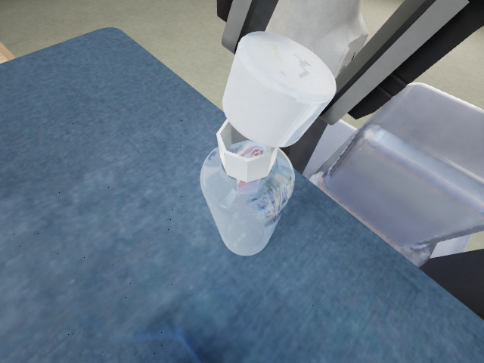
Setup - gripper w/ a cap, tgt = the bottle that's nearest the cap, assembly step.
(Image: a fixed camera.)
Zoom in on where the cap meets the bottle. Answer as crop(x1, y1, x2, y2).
crop(160, 20, 340, 200)
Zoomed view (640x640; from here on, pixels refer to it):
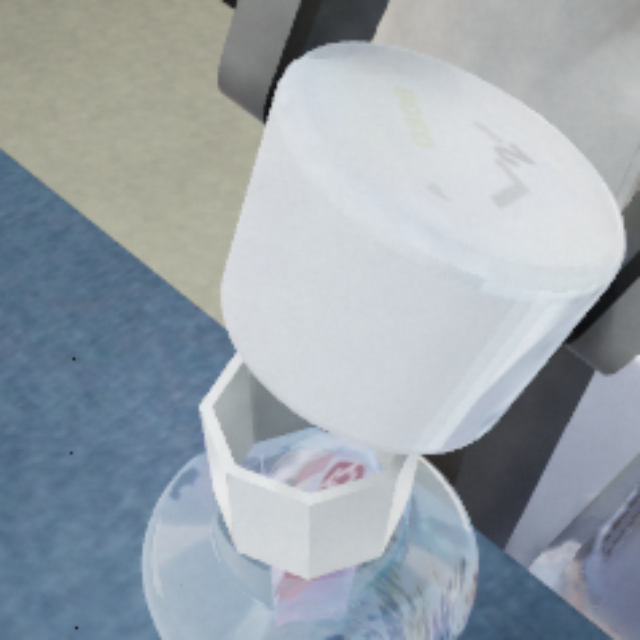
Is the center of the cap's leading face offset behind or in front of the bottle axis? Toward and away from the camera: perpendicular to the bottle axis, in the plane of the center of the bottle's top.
behind
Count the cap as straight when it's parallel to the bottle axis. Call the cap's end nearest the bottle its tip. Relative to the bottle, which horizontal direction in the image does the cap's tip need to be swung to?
Right
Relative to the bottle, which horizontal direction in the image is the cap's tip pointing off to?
Left
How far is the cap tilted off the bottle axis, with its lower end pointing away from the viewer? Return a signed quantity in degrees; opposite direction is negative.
-4
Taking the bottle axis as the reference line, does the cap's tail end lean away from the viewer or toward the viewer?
away
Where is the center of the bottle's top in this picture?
(312, 408)
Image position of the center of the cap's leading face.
(365, 341)
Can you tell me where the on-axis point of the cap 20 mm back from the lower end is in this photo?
(458, 164)
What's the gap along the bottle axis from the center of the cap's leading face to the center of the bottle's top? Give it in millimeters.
9.8 mm
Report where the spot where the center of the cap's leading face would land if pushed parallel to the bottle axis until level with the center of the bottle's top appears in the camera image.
(358, 404)
